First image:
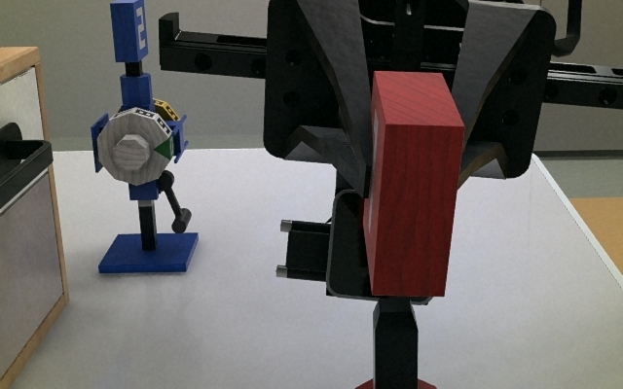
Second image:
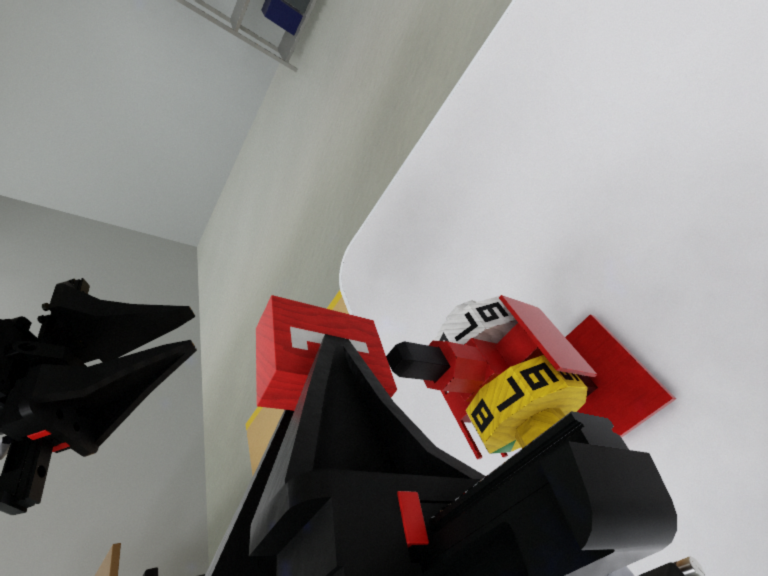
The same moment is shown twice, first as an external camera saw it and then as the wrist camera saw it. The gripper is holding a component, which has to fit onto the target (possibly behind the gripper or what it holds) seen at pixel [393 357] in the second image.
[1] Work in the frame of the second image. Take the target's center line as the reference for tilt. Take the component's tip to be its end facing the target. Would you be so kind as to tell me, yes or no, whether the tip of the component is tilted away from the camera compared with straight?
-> No
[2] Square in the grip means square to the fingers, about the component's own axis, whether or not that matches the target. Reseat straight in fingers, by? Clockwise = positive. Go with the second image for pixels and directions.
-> +4.9°
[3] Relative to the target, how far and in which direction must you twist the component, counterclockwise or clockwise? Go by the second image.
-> Twist it 6.6° clockwise.
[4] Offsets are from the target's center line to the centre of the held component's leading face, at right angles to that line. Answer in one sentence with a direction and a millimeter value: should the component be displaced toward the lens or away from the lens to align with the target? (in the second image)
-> It should be displaced 2.1 mm away from the lens.
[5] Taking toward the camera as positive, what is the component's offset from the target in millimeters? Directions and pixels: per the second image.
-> 2.1 mm
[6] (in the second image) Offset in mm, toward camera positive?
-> 2.1 mm
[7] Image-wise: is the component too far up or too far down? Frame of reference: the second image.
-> Too far down
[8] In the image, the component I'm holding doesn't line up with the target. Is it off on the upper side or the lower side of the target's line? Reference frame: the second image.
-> lower
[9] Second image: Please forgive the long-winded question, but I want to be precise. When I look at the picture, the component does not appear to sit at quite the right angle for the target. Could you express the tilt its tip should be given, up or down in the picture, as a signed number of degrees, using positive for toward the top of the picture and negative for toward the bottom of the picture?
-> +2.7°
